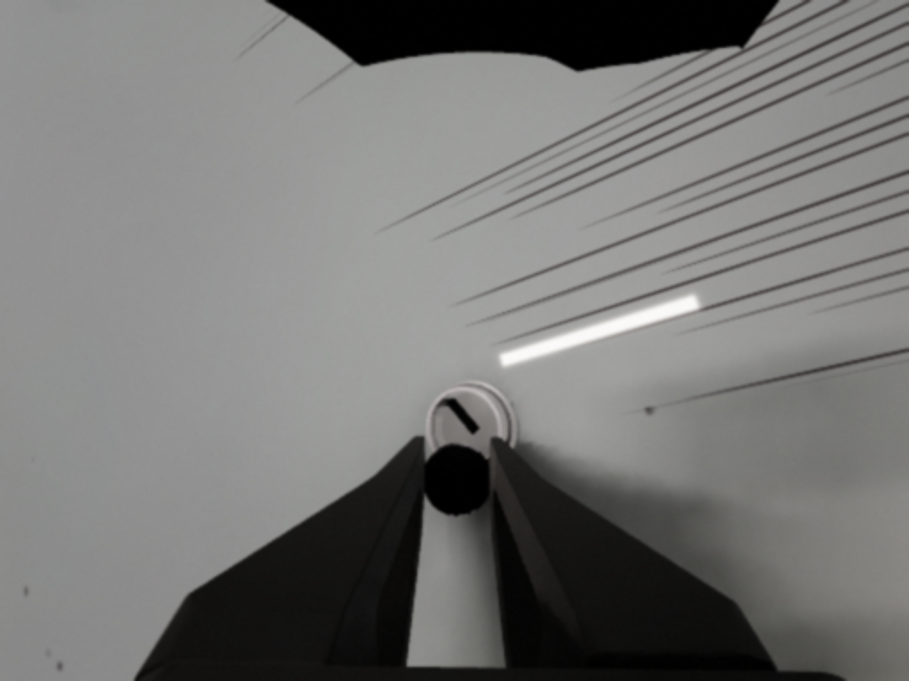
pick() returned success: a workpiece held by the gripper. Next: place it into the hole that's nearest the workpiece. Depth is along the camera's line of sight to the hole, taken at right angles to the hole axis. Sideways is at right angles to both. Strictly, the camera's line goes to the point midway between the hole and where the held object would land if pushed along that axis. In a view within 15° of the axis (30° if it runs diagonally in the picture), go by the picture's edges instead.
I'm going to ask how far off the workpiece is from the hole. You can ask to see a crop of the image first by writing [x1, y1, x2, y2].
[310, 350, 560, 600]
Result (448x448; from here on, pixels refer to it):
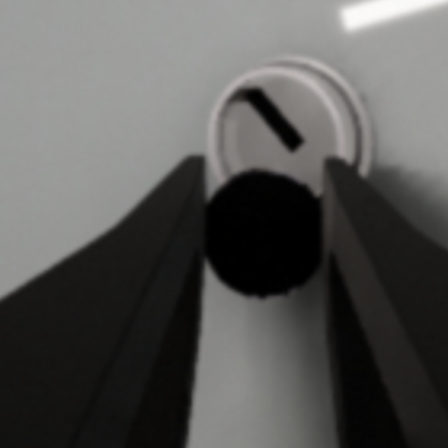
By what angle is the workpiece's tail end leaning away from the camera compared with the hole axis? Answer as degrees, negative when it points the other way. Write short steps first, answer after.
Leading end at (264, 230)
10 mm back along its center line: (264, 242)
If it were straight, that would be at (235, 243)
The difference has a component of 24.7 px closer to the camera
At about 5.91 px/mm, that's 24.7 / 5.91 = 4.2 mm
Its tail end leans asin(4.2 / 10) = 25° that way, so its leading end points farther from the camera
=> -25
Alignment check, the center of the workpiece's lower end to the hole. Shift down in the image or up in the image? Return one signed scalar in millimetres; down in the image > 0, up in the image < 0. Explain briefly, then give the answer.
Leading end at (264, 230), hole at (273, 142)
Gap along the axis ≈ 4.6 mm
Pushed straight in, it lands at (275, 225)
Its miss has a component of 79.4 px down in the image
Scale that way ≈ 6.11 px/mm
Offset = 79.4 / 6.11 = 13.0 mm
=> -13.0
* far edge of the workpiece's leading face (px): (205, 252)
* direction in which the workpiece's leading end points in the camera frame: [0.00, 0.15, 0.99]
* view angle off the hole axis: 25°
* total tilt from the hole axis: 26°
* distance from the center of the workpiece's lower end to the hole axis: 13.7 mm
